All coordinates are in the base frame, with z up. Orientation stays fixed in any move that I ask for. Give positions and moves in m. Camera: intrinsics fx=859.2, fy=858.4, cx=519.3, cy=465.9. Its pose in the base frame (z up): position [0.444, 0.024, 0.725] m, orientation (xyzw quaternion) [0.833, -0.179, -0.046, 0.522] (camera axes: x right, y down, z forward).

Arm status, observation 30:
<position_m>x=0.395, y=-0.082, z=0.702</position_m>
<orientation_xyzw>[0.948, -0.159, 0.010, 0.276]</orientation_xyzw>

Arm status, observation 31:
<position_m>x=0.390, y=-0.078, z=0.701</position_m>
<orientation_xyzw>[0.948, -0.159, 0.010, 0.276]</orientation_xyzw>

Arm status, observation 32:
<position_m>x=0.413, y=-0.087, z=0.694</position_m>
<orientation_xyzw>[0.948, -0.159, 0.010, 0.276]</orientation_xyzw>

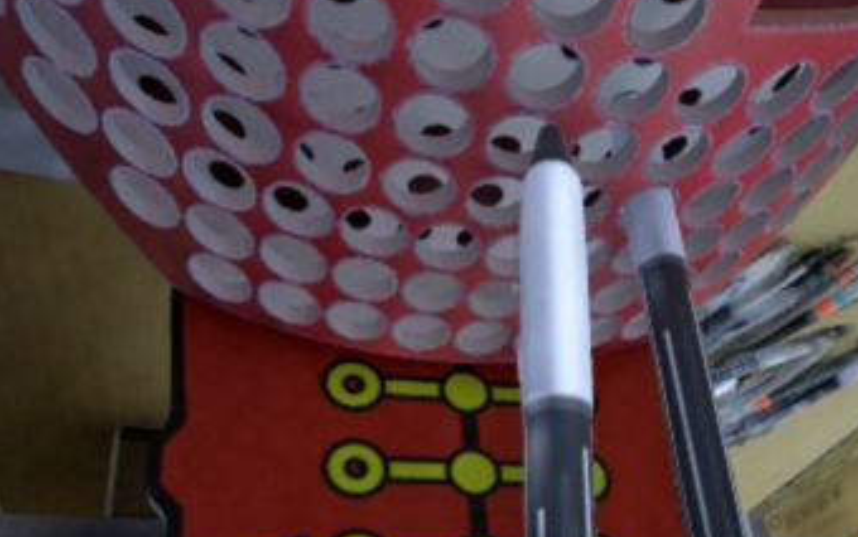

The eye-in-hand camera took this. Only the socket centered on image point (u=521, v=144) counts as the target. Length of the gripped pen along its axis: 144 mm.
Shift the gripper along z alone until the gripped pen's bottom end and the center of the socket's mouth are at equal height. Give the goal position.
x=0.413, y=-0.087, z=0.691
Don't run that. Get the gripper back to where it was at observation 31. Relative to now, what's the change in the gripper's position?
x=-0.023, y=0.009, z=0.007
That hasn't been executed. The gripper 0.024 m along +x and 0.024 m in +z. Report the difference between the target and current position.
x=0.024, y=0.000, z=0.024
